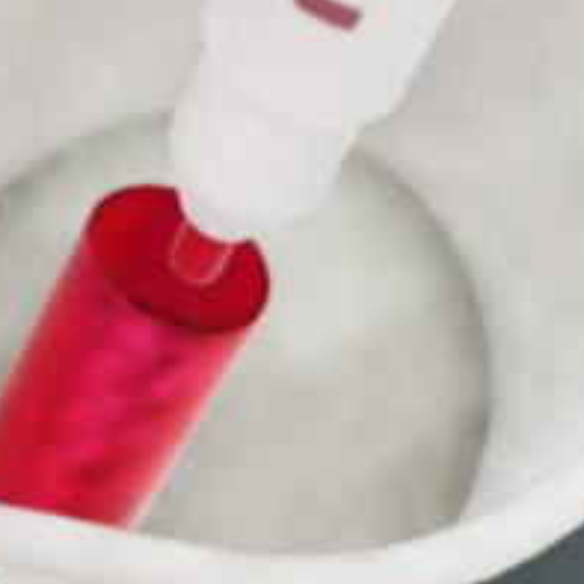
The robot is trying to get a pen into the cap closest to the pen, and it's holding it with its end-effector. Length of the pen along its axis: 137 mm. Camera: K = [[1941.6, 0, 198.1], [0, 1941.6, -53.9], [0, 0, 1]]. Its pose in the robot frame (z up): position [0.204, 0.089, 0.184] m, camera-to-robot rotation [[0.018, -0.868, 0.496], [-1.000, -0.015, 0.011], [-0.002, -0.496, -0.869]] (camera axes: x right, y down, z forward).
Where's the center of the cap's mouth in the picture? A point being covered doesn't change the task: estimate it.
[180, 255]

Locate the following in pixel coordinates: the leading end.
[190, 270]

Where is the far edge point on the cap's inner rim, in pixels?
[207, 206]

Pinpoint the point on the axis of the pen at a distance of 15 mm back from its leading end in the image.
[257, 137]

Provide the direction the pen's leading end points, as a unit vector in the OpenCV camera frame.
[-0.32, 0.72, 0.61]

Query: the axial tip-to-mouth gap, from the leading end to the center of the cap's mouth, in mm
4.3

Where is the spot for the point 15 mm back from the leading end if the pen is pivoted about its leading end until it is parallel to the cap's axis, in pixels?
[269, 128]

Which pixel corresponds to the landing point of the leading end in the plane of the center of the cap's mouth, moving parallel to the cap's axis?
[169, 308]

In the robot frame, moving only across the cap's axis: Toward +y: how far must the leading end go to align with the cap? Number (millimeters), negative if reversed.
-0.7

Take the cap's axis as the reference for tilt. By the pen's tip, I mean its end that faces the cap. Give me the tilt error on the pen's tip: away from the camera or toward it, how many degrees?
Away from the camera, 6°

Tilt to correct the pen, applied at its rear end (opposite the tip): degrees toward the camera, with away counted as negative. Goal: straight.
-6°

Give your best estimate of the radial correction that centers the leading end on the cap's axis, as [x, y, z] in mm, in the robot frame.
[5.3, -0.7, -2.8]

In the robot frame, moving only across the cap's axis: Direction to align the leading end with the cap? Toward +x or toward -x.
+x

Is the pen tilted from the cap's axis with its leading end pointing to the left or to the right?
right

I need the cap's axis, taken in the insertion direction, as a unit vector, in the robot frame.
[-0.40, 0.37, -0.84]

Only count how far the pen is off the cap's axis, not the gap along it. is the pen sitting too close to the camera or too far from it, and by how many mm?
too close to the camera, 6.0 mm

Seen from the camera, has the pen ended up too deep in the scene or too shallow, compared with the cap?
Too shallow

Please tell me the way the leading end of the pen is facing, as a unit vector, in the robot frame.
[-0.33, 0.31, -0.89]
